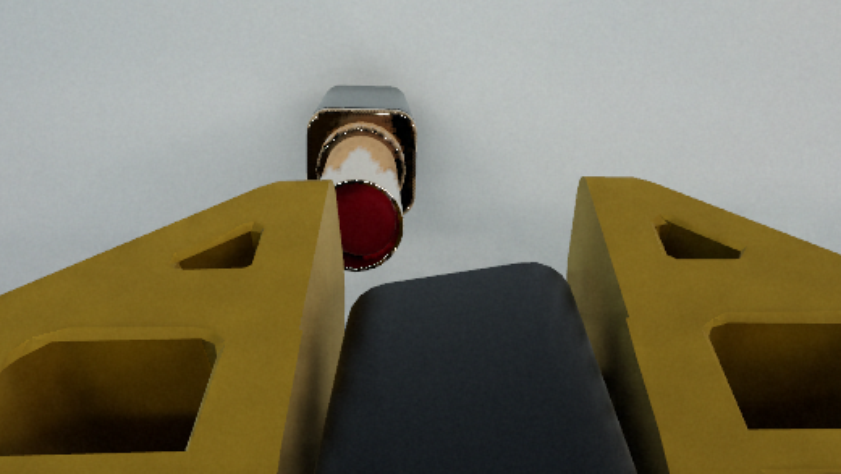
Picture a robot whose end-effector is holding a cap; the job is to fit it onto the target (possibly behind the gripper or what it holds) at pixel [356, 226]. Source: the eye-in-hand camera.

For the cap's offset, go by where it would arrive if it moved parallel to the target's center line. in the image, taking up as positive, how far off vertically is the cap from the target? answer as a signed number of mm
-3.4 mm
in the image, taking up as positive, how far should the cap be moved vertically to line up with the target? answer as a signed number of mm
+3.4 mm
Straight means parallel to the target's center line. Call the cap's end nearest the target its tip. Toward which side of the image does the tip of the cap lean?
Right
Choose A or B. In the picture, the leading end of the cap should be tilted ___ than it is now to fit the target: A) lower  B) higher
A
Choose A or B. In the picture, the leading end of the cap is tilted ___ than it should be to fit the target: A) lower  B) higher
B
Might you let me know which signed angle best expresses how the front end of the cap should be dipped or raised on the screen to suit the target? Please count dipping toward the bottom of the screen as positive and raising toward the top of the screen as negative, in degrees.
+6°
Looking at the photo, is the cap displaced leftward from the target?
No
